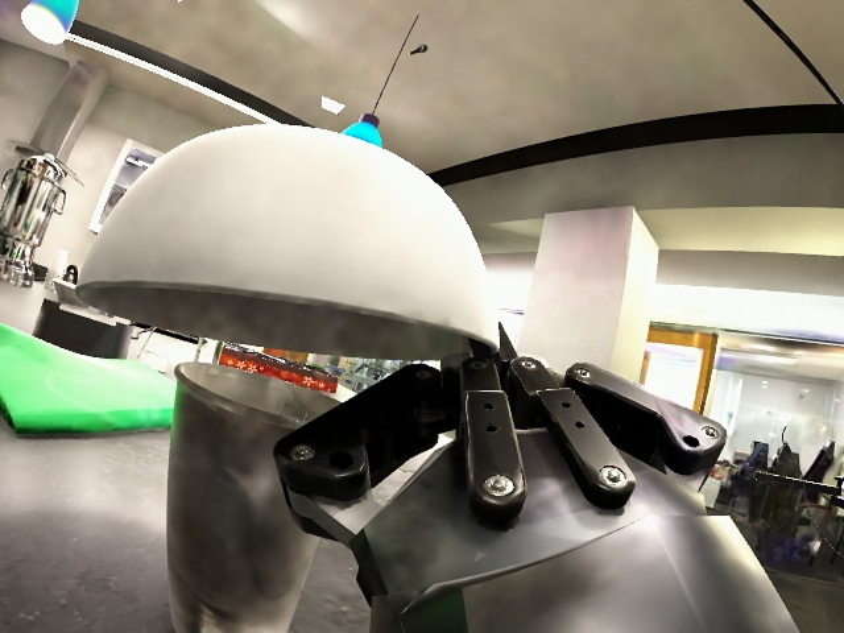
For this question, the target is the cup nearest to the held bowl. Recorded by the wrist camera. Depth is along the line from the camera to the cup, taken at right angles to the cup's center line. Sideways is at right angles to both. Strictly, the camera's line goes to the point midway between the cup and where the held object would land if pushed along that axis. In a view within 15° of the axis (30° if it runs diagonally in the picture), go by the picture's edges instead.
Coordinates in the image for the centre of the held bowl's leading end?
(284, 338)

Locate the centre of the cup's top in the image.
(271, 390)

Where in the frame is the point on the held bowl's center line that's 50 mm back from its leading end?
(302, 226)

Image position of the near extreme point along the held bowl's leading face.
(287, 300)

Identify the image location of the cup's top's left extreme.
(178, 361)

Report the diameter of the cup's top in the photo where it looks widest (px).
198 px

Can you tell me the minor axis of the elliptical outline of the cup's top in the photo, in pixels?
37 px

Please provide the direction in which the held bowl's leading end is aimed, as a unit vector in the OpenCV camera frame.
[-0.08, 0.98, -0.18]

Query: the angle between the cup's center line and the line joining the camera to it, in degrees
79.9 deg

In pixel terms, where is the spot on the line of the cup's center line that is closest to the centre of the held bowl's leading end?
(285, 337)

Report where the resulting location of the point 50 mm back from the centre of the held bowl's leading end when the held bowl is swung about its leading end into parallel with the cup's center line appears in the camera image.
(321, 226)

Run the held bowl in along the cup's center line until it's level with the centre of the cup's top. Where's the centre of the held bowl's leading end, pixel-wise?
(269, 397)

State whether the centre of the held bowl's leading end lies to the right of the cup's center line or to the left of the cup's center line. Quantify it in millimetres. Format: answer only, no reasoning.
0.0 mm

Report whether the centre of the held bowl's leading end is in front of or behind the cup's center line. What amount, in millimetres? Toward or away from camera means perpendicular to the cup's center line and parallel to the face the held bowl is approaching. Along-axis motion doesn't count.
Hard to tell from this view: somewhere between 27.0 mm in front and 12.0 mm in front. I'd look again from closer, or from another side.

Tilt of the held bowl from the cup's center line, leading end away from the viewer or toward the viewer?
Toward

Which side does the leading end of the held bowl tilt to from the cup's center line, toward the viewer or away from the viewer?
Toward

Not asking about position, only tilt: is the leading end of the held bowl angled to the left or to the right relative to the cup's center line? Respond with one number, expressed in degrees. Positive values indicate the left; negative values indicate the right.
-9.1

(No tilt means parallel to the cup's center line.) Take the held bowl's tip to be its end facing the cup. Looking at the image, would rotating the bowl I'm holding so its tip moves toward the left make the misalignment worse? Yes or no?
No

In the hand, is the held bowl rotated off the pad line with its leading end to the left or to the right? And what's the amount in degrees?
Left, 3.6 deg
